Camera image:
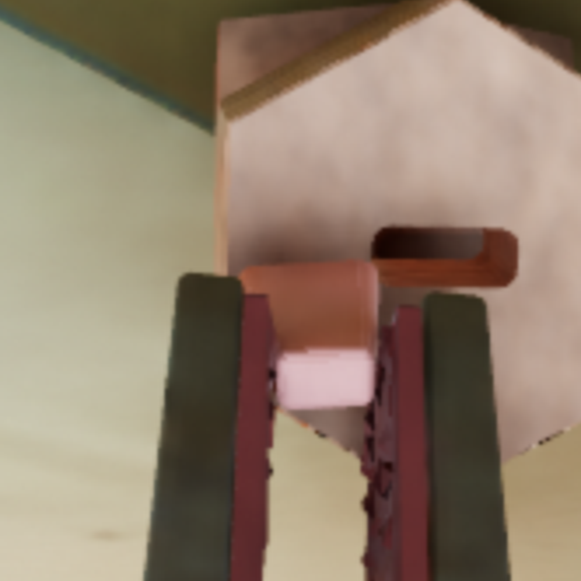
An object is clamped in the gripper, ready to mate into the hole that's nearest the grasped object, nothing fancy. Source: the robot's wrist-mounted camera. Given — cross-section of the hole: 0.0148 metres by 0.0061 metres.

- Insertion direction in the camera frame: [-0.06, -0.21, 0.98]
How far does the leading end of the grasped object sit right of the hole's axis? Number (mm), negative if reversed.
-14
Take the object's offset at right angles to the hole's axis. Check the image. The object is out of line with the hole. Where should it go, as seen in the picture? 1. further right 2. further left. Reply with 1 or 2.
1
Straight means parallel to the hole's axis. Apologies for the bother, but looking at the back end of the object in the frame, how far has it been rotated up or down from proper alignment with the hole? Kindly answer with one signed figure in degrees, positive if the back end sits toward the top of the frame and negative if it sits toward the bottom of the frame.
-4°
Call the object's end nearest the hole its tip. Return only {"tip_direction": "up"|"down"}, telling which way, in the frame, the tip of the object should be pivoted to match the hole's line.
{"tip_direction": "down"}
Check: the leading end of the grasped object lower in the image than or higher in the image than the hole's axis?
Lower
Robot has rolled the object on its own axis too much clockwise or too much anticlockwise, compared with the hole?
anticlockwise
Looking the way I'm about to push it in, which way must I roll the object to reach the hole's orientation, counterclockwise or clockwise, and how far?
Clockwise, 5°.
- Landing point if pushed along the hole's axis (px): (306, 281)
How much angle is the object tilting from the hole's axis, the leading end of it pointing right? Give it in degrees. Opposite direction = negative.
1
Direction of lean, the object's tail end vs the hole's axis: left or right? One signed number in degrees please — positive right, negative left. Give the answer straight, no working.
-1
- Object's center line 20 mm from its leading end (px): (317, 337)
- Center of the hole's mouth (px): (445, 257)
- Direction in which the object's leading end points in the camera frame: [-0.03, -0.29, 0.96]
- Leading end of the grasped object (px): (307, 284)
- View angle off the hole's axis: 12°
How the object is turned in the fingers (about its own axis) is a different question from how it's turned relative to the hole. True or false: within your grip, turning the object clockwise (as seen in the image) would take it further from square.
False
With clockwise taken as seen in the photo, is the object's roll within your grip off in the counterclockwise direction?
Yes
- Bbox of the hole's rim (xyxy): [371, 225, 518, 288]
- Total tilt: 5°
